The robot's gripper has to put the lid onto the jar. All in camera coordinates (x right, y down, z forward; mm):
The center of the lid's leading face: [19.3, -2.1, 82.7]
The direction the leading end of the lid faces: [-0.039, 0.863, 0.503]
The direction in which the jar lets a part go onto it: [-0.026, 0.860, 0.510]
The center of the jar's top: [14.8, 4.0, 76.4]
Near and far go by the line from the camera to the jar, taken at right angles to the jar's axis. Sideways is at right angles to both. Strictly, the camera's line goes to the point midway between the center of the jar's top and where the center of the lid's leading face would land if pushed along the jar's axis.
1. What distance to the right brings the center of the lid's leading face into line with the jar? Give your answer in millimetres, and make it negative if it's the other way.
-2.1

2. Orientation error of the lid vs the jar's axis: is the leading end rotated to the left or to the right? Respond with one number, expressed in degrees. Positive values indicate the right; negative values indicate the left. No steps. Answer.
-1

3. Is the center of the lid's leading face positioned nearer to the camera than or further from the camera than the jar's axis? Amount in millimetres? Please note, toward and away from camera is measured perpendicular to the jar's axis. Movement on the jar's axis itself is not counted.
Further, 9.4 mm

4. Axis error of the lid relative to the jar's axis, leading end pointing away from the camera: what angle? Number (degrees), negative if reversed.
-1
